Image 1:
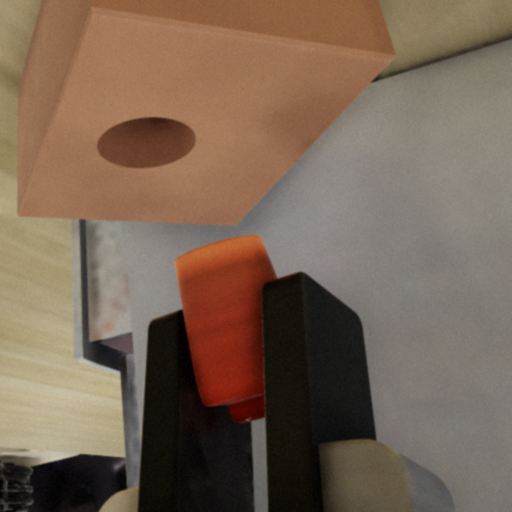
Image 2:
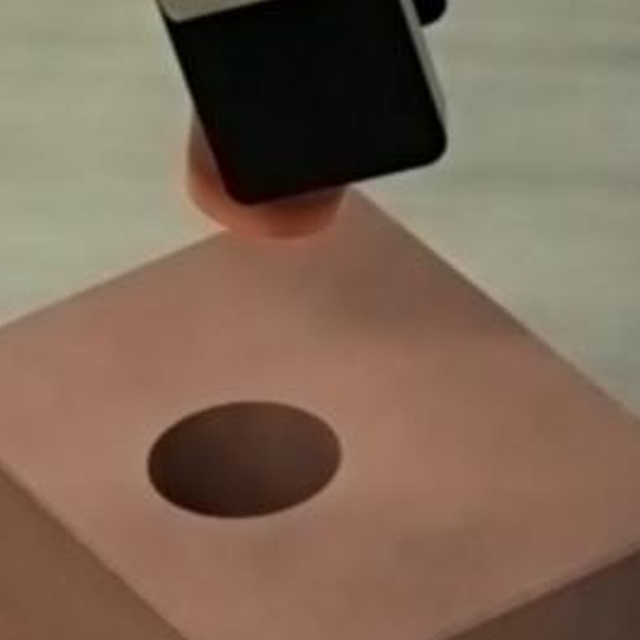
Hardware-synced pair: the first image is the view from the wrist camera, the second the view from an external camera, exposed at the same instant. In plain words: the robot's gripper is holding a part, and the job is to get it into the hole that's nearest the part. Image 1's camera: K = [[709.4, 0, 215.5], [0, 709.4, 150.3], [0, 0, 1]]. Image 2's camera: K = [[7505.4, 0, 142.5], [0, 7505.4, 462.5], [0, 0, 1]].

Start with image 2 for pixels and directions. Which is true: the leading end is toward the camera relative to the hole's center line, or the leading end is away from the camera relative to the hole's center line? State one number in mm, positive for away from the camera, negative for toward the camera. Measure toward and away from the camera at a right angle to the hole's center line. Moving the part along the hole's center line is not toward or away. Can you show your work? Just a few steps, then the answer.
Image 2: leading end at (262, 193), hole at (244, 459)
Image 1: leading end at (217, 248), hole at (147, 144)
Let g be the gap along the axis, d the offset away from image 2's camera, and s the offset to the right in image 2
s ≈ 4.3 mm
In image 2 it looks 25.3 mm out along the axis: 0.8 g + 0.59 d = 25.3
In image 1 it looks 19.1 mm out along the axis: 0.86 g - 0.33 d + 0.38 s = 19.1
Solving: g = 24.2 mm, d = 10.1 mm
Answer: 10.1
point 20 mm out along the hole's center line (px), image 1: (156, 240)
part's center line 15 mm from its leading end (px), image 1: (242, 334)
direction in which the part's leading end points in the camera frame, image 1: [-0.27, -0.92, 0.28]
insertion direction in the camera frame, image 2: [0.09, 0.80, 0.59]
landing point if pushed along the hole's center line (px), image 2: (281, 395)
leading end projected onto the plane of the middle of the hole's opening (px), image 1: (200, 130)
